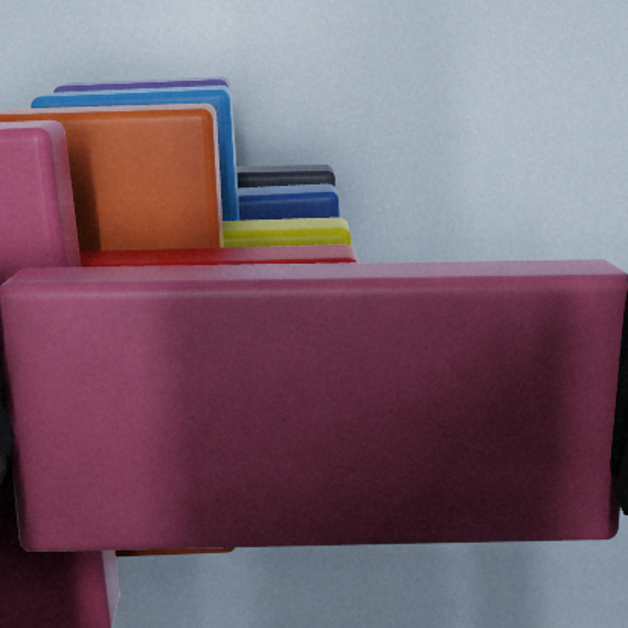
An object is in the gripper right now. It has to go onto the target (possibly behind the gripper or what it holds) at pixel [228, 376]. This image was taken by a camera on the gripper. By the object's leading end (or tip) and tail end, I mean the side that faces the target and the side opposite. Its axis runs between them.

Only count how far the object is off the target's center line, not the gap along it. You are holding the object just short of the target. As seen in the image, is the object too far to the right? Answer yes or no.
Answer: Yes
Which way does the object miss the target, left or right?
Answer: right
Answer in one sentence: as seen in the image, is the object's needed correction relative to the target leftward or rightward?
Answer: Its needed correction is leftward.
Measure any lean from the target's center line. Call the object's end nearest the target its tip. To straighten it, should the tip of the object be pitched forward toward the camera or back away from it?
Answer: The tip should be pitched forward toward the camera.
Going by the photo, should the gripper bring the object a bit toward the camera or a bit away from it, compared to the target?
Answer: A bit away from the camera, 2.9 mm.
